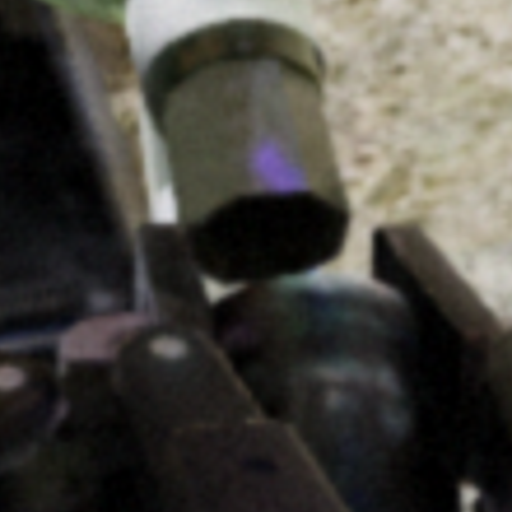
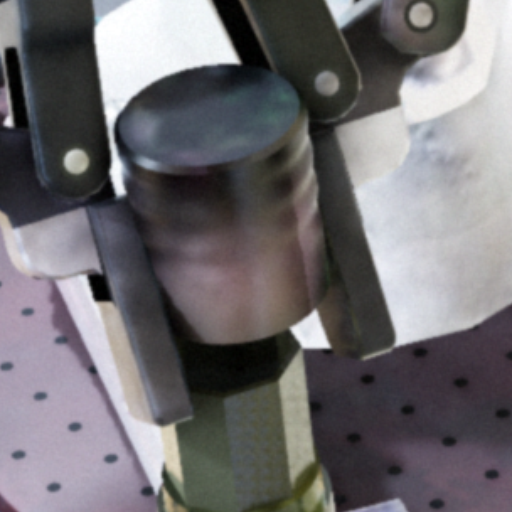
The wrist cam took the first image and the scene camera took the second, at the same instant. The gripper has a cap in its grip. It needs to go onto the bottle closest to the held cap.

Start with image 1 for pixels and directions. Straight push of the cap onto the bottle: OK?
Not yet. Shift the cap 0.22 cm left and 0.29 cm closer to the camera. Then push it straight on.
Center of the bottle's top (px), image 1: [265, 241]
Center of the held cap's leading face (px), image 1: [300, 333]
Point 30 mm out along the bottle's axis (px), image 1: [305, 435]
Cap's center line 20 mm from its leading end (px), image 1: [325, 471]
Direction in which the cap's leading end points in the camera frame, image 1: [0.00, -0.74, 0.67]
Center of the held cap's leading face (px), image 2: [236, 286]
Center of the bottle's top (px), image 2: [225, 351]
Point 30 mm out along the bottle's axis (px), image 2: [206, 204]
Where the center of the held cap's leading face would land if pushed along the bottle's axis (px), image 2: [245, 353]
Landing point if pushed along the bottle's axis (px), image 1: [282, 249]
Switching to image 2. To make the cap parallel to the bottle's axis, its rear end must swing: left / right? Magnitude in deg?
Right, 2 degrees
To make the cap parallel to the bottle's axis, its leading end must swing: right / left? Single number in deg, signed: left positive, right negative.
2
